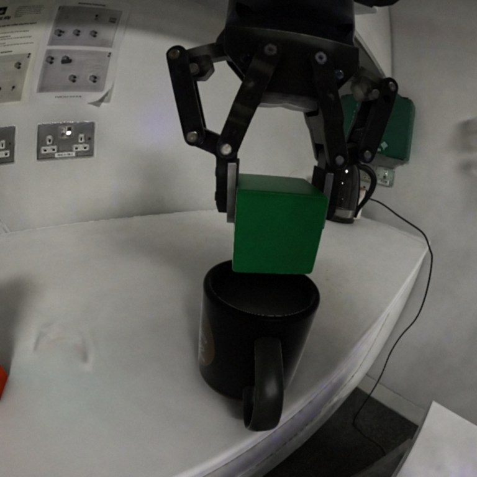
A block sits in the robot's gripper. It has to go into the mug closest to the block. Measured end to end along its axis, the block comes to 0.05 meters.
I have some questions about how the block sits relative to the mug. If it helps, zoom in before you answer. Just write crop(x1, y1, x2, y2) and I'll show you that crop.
crop(180, 150, 420, 390)
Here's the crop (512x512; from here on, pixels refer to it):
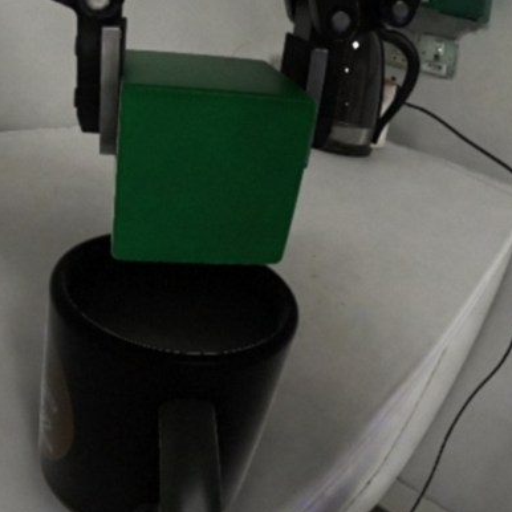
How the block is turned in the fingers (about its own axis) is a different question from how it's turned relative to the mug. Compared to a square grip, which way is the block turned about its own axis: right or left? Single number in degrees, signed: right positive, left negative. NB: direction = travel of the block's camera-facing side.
1
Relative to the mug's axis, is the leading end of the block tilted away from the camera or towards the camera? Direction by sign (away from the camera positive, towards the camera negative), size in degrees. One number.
7
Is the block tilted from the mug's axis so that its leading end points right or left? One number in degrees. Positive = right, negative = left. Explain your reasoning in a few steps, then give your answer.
Leading end at (188, 221)
50 mm back along its center line: (207, 68)
If it were straight, that would be at (213, 66)
The difference has a component of 5.4 px left
At about 3.44 px/mm, that's 5.4 / 3.44 = 1.6 mm
Its rear end leans asin(1.6 / 50) = 2° that way, so its leading end points right
Answer: 2
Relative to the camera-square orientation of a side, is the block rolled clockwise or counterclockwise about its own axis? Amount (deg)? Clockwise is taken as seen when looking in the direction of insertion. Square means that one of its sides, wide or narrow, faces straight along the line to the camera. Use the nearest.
11° counterclockwise
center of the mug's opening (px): (177, 281)
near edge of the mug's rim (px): (164, 349)
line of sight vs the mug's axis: 61°
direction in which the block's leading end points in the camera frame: [-0.06, 0.90, 0.44]
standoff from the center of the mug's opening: 22.8 mm
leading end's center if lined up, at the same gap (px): (188, 221)
